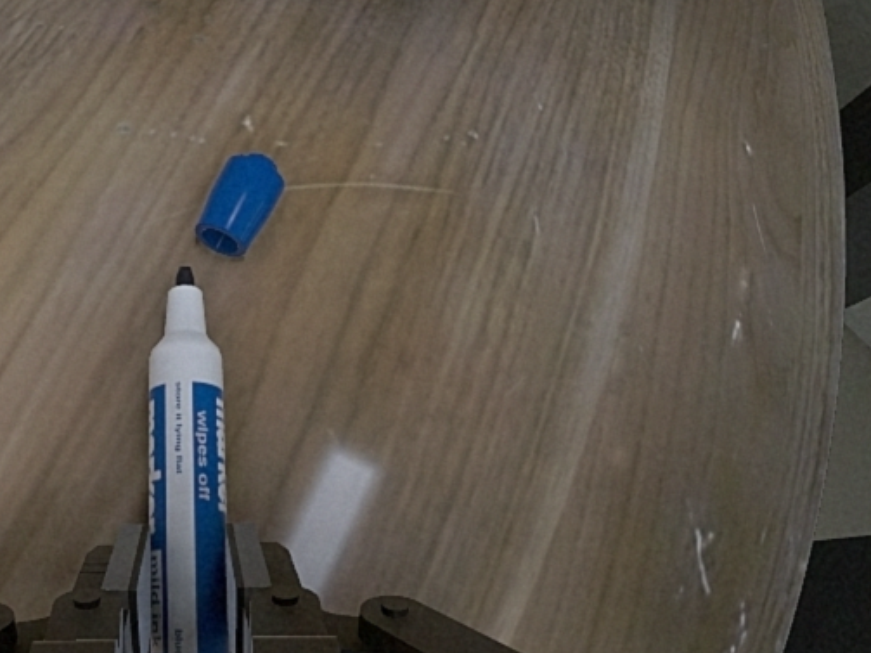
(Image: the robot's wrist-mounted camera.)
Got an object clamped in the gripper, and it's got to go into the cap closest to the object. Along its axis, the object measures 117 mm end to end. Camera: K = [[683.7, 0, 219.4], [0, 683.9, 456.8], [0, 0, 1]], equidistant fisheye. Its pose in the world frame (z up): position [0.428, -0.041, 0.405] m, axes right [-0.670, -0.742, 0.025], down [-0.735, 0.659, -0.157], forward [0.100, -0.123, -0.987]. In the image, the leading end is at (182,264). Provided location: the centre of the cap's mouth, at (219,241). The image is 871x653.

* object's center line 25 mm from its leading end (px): (183,351)
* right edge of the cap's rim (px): (237,250)
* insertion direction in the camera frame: [0.42, -0.89, 0.15]
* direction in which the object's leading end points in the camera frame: [-0.02, -0.97, 0.22]
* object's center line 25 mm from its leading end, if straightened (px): (140,345)
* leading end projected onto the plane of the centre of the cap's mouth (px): (200,232)
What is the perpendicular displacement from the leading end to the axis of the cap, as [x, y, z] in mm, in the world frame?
[-5.4, -2.3, -0.2]
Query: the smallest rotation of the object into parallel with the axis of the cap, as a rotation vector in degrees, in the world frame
[-4, -2, -26]
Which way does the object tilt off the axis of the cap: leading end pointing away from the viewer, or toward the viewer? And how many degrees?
10° away
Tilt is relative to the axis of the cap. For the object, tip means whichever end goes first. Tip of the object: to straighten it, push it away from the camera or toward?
Toward
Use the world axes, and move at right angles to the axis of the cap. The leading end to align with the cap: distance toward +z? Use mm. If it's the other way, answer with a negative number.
0
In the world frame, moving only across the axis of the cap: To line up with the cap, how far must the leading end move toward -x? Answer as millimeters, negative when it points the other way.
+5
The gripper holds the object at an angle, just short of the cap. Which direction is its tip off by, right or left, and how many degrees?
Left, 25 degrees
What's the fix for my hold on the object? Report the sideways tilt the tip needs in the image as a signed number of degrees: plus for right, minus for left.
25°
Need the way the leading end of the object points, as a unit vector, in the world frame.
[0.75, -0.65, -0.07]
